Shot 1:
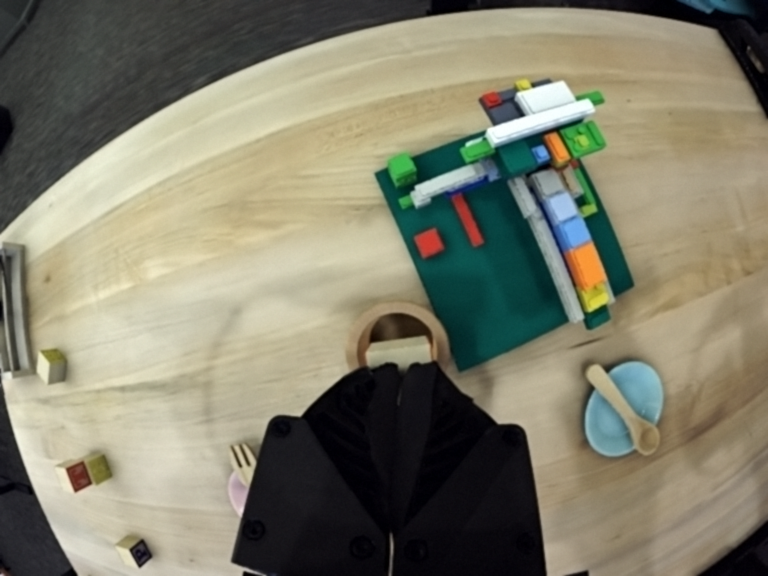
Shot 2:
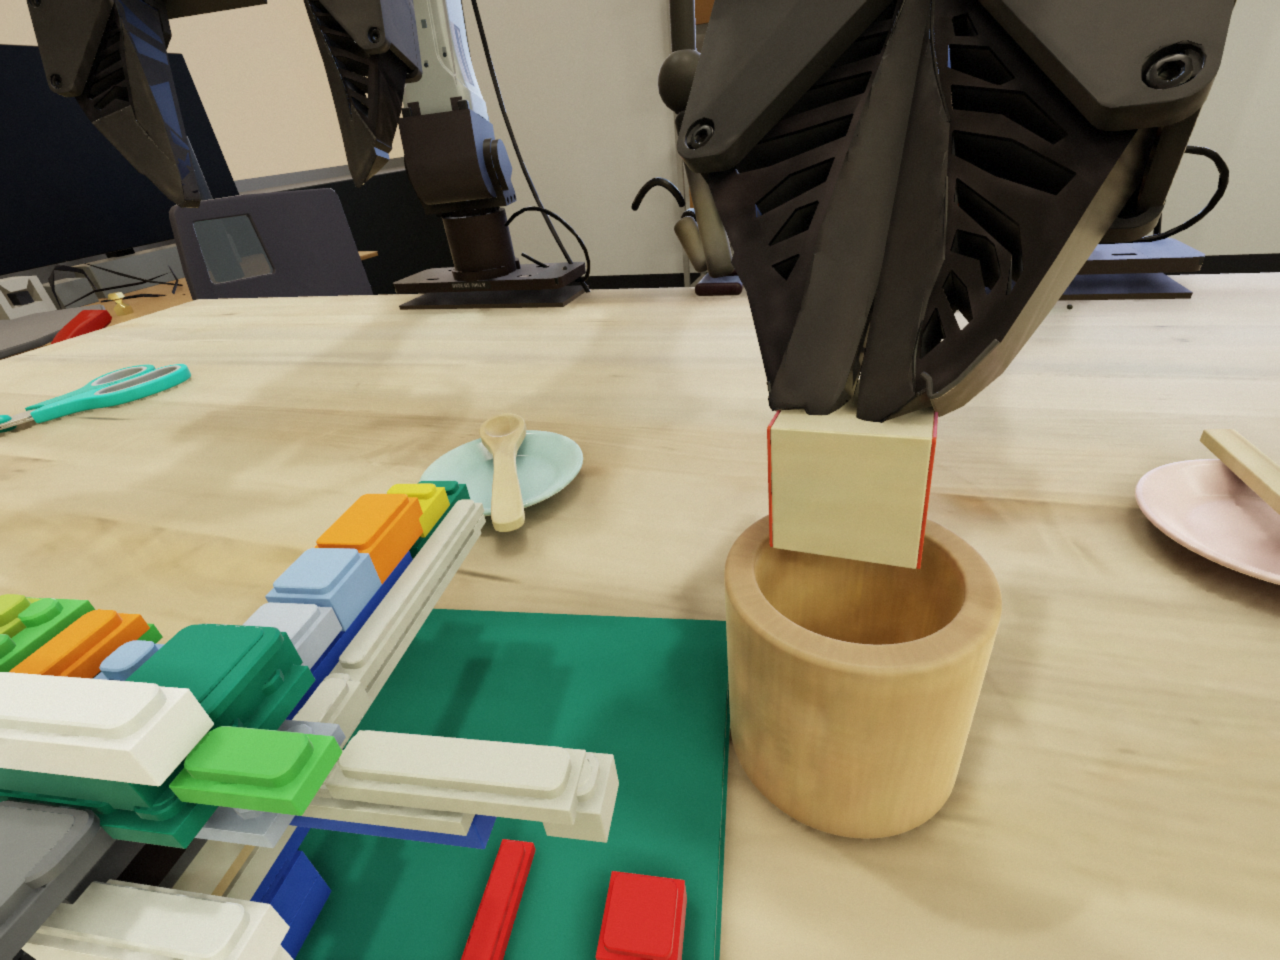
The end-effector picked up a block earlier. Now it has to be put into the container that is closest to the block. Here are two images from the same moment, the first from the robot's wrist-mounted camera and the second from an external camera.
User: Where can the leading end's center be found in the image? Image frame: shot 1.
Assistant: [402, 366]
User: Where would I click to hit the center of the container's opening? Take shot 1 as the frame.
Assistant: [397, 352]
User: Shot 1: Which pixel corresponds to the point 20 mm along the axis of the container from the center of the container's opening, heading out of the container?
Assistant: [394, 359]
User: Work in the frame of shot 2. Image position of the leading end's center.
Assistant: [850, 521]
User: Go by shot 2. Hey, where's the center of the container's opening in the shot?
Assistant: [854, 569]
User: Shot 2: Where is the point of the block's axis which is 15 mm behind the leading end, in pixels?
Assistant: [853, 463]
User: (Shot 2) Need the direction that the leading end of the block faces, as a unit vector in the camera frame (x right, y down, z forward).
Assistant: [0.12, 0.87, 0.47]
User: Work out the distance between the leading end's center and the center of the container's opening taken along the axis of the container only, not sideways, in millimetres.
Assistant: 8.3 mm
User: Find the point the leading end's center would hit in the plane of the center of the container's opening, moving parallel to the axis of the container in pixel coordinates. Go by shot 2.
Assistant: [847, 550]
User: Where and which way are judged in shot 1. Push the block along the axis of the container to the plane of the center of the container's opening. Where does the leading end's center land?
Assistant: [402, 363]
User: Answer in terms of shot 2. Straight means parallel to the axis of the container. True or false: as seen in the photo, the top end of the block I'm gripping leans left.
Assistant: True
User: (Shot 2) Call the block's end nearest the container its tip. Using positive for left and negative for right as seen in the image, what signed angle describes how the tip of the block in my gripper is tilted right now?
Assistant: -1.8°
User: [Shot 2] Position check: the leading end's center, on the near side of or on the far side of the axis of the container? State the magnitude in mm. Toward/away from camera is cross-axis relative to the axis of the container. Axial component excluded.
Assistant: far side, 6.3 mm
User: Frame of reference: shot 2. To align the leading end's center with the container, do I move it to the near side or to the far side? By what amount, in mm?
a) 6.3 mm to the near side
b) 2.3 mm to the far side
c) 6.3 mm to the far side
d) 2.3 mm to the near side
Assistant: a
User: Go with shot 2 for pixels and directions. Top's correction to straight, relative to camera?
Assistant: 2.0° toward the camera.
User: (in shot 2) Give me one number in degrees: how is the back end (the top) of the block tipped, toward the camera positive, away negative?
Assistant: -2.0°
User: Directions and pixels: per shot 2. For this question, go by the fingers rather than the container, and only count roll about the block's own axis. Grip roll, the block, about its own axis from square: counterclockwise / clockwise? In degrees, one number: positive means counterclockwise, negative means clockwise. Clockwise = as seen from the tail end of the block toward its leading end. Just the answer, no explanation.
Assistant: 9.7
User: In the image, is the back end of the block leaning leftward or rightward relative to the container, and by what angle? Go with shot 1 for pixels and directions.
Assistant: Rightward, 2.2°
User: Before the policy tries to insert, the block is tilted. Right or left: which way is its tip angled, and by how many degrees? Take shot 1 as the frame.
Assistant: Left, 2.2 degrees
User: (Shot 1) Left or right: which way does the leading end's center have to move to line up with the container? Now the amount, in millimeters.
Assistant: left, 3.2 mm
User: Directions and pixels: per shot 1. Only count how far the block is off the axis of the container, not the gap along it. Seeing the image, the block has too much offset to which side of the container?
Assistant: The right
